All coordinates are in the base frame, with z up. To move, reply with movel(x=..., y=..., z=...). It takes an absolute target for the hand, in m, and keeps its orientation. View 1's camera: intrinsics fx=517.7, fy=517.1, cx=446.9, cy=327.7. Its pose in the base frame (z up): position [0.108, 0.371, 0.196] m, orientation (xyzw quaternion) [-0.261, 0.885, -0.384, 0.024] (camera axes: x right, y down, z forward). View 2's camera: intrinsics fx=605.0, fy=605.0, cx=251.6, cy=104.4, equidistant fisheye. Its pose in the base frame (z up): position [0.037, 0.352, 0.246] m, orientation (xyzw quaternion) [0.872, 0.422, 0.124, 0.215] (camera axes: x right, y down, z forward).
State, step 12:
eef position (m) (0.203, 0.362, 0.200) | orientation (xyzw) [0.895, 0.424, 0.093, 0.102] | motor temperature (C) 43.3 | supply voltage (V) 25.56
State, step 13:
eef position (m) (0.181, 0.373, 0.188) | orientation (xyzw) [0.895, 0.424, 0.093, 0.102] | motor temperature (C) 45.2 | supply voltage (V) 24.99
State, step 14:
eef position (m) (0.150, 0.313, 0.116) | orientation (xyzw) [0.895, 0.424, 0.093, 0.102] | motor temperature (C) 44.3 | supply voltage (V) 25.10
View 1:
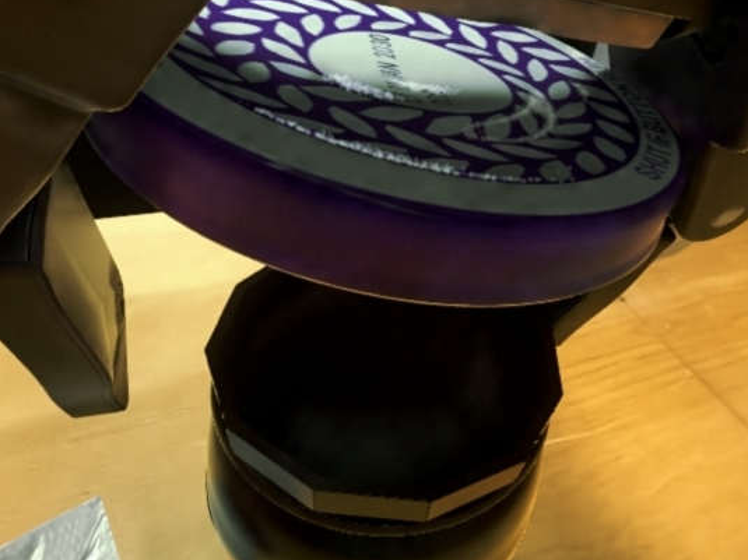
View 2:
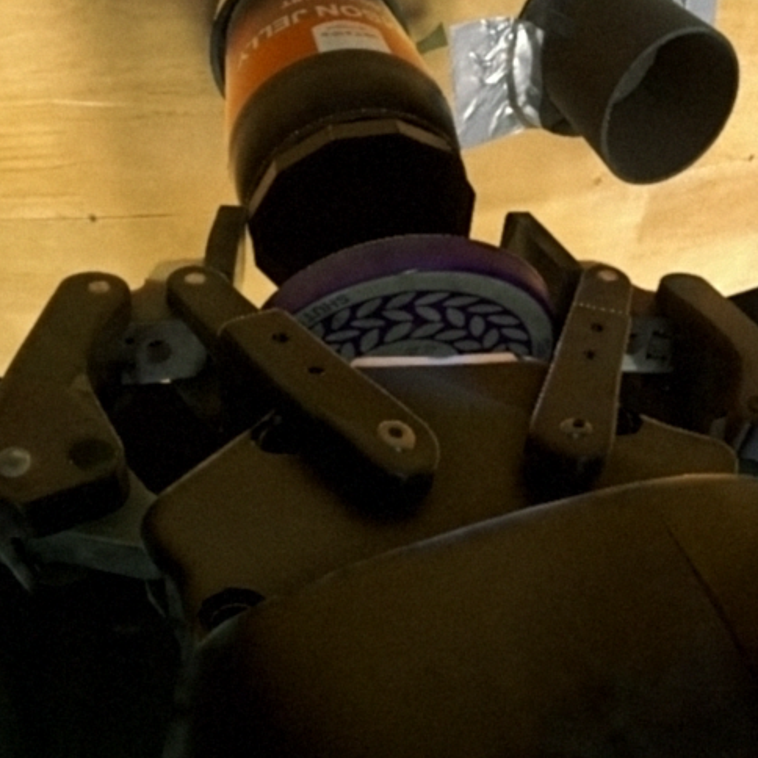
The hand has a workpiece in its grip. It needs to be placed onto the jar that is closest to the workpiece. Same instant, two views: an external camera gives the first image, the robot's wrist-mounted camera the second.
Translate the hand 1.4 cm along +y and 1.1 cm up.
movel(x=0.150, y=0.327, z=0.127)

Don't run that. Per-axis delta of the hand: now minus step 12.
(-0.053, -0.049, -0.084)
